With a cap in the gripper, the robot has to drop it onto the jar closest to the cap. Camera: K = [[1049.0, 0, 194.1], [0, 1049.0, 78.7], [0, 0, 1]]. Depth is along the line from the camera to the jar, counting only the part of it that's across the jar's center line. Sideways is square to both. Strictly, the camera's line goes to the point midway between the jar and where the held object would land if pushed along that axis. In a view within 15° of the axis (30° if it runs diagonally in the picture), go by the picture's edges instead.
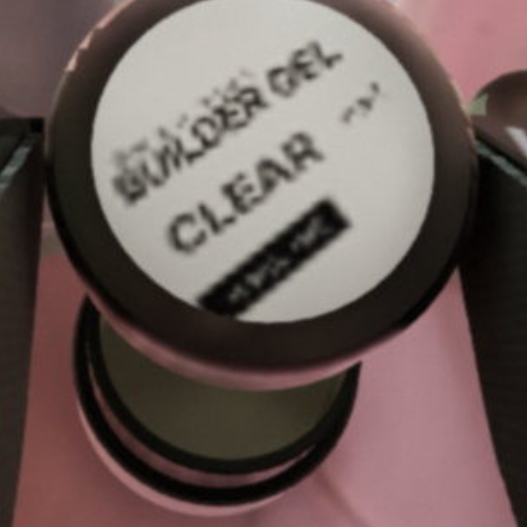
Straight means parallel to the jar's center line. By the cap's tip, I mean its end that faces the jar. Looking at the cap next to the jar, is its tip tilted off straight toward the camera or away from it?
Its tip is tilted off away from the camera.
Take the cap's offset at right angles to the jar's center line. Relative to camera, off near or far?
Far
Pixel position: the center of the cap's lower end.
x=251, y=194
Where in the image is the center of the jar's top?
x=226, y=326
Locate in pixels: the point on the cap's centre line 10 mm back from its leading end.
x=259, y=167
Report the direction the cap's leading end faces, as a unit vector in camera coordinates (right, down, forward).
[-0.03, 0.35, 0.94]
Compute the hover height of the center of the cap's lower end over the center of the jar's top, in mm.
26
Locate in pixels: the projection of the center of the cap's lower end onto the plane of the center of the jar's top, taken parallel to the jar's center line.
x=222, y=271
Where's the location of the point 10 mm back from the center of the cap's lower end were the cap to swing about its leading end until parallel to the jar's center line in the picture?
x=265, y=154
